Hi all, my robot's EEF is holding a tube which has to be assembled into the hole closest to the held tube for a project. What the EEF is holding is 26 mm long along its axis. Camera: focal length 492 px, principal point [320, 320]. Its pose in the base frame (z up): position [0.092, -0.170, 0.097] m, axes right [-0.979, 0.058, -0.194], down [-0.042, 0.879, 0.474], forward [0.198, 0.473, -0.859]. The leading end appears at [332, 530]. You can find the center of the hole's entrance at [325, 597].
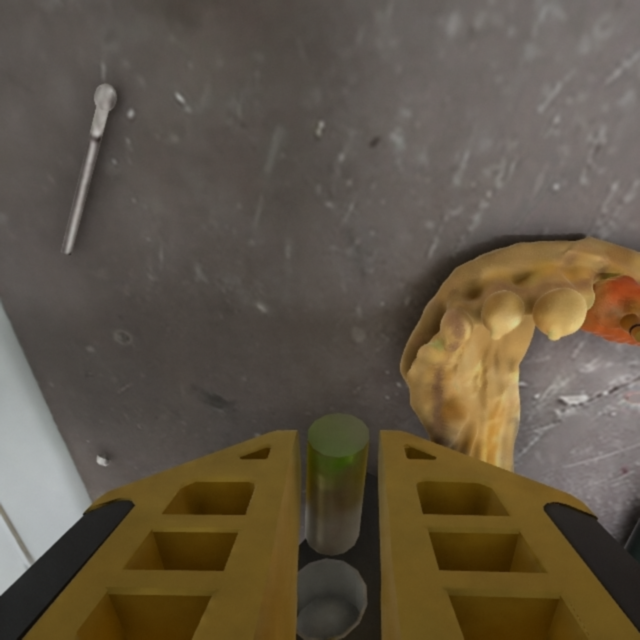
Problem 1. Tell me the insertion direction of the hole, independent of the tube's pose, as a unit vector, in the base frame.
[0.00, 1.00, 0.00]
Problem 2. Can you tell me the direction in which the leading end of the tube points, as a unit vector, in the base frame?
[0.08, 1.00, 0.00]
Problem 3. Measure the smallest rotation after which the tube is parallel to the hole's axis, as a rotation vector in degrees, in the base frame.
[0, 0, 5]
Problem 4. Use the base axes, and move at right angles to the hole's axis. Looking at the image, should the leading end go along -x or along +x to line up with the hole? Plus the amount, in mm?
0.6 mm +x
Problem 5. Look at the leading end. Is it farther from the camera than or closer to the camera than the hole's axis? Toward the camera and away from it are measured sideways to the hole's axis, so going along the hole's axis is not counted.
Farther
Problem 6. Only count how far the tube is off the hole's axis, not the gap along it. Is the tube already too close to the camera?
No
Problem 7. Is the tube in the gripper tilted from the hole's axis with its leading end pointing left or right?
Left
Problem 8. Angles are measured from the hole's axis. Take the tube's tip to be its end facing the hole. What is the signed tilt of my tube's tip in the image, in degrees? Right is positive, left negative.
-5°
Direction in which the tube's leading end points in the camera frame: [-0.03, 0.87, 0.49]
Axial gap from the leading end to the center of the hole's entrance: 11.1 mm
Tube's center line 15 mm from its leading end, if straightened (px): [328, 478]
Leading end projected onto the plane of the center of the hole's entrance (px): [334, 564]
